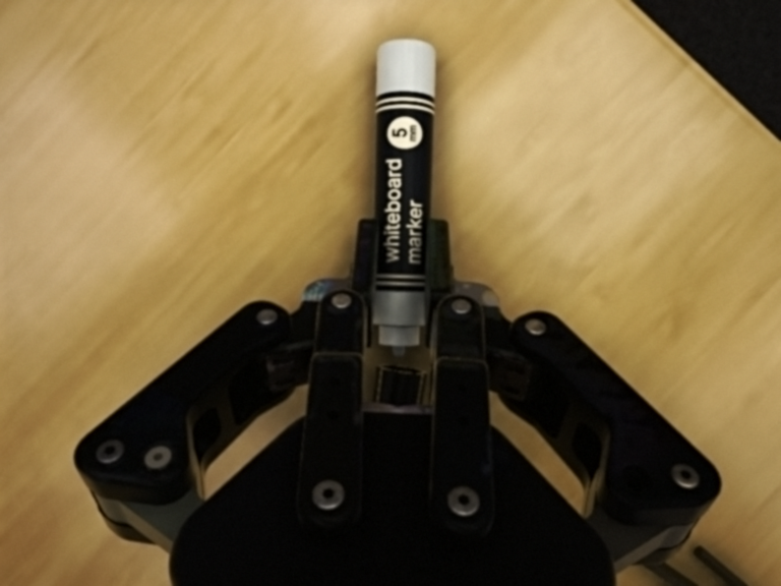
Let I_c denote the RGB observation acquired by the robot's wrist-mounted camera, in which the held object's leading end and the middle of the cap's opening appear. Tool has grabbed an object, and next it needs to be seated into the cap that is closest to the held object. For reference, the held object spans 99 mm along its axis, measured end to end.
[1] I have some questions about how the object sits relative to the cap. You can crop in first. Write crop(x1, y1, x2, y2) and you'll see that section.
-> crop(310, 220, 500, 410)
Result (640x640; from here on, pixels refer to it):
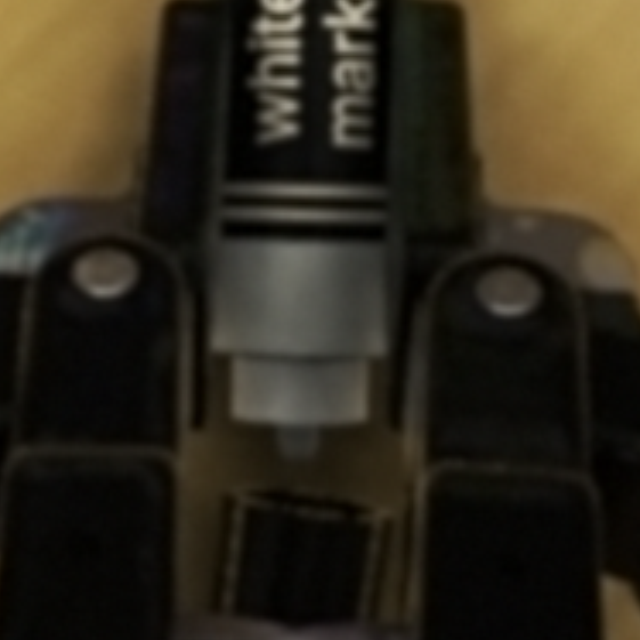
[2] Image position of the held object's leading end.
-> (297, 461)
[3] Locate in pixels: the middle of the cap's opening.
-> (308, 502)
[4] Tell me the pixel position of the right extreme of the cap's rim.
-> (379, 512)
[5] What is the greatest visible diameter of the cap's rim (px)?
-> 140 px
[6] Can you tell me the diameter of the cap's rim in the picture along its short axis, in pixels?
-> 18 px
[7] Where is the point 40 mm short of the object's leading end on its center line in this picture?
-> (308, 45)
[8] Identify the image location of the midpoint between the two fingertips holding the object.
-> (309, 74)
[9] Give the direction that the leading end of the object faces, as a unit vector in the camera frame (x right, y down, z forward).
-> [-0.03, 1.00, 0.01]
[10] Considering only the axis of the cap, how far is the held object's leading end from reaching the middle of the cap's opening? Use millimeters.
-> 3.5 mm
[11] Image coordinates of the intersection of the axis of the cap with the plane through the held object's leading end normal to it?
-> (314, 465)
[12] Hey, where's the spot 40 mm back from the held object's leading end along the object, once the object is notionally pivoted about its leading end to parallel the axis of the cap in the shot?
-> (356, 49)
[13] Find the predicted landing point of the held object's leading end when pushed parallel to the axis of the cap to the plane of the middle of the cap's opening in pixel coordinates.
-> (292, 497)
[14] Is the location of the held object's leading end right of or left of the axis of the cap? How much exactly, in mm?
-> Left, 1.6 mm
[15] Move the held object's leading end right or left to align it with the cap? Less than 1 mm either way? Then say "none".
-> Right
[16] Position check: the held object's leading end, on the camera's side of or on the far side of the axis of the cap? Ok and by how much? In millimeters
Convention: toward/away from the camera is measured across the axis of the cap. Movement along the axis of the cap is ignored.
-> Hard to tell from this view: somewhere between 3.0 mm to the camera's side and 8.0 mm to the far side. A closer look or another angle would help.
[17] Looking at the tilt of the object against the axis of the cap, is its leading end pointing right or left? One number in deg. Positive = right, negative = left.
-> 7
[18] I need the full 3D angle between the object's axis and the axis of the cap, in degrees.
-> 7 degrees
